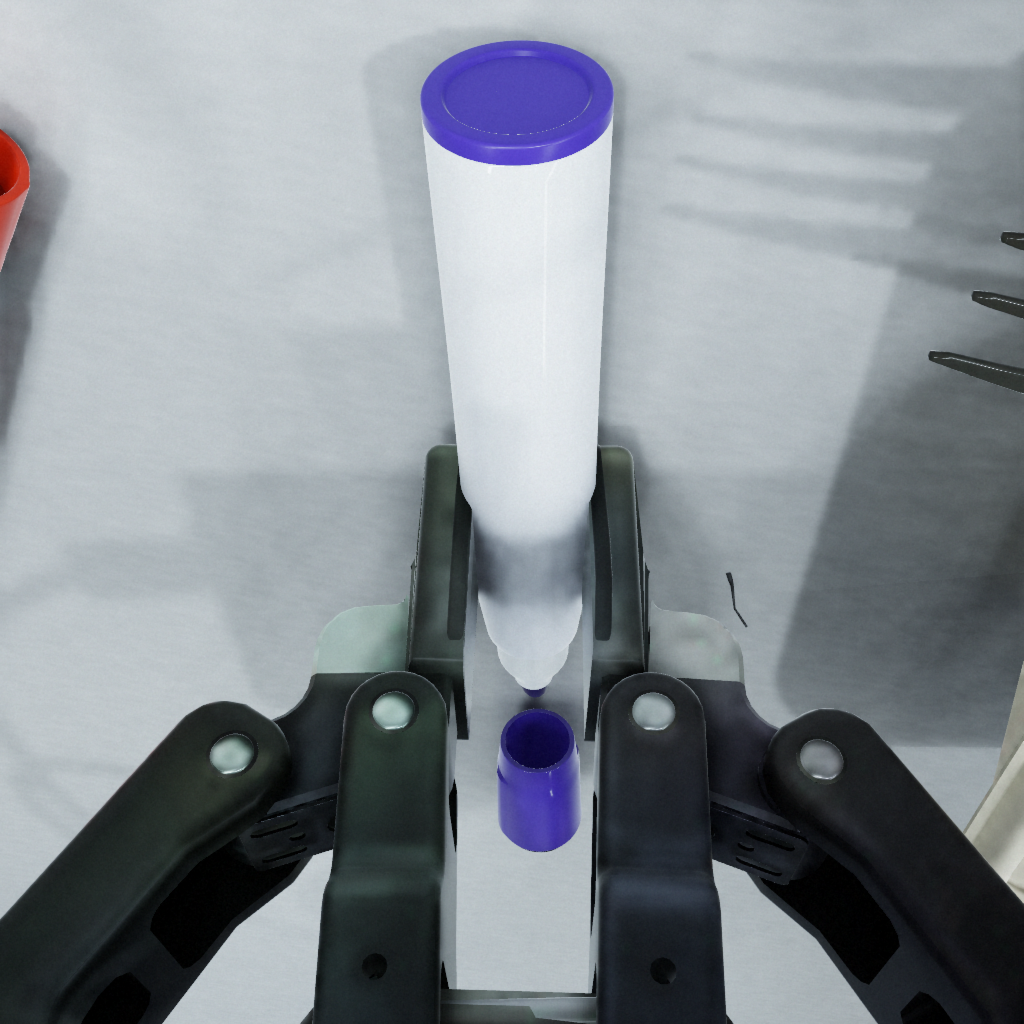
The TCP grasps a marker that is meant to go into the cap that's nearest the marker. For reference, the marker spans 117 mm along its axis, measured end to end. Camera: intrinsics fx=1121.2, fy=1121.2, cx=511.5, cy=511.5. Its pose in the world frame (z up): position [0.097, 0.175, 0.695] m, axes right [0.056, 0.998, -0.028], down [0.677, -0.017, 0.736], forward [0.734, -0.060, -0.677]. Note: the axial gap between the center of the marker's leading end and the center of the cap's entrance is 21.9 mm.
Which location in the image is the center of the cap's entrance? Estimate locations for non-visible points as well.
[537, 739]
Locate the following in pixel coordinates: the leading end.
[536, 691]
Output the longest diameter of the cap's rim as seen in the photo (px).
64 px
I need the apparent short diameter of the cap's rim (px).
56 px
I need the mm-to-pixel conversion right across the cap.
5.1
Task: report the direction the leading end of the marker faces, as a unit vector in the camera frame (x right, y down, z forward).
[0.03, 0.62, 0.79]
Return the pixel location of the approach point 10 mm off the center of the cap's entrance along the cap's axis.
[536, 712]
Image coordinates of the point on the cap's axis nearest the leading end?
[535, 676]
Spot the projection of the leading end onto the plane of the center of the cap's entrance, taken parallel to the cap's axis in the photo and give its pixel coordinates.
[538, 754]
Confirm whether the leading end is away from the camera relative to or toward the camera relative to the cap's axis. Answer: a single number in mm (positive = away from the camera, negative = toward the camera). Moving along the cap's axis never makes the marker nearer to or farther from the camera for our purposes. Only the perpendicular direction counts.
-3.2
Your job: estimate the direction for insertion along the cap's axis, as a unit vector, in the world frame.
[1.00, -0.02, 0.00]
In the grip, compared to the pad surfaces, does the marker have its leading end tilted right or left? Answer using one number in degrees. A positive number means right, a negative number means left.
1
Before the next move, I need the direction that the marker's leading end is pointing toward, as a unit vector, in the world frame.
[1.00, -0.03, -0.08]
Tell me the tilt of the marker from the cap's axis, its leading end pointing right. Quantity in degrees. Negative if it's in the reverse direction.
0
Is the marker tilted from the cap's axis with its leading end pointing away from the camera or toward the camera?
away
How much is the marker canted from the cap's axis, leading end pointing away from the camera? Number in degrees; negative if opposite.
4
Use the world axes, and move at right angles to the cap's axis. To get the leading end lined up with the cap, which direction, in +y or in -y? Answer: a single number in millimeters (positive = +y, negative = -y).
-0.2
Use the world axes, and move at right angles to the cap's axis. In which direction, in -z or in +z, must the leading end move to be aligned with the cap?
-z
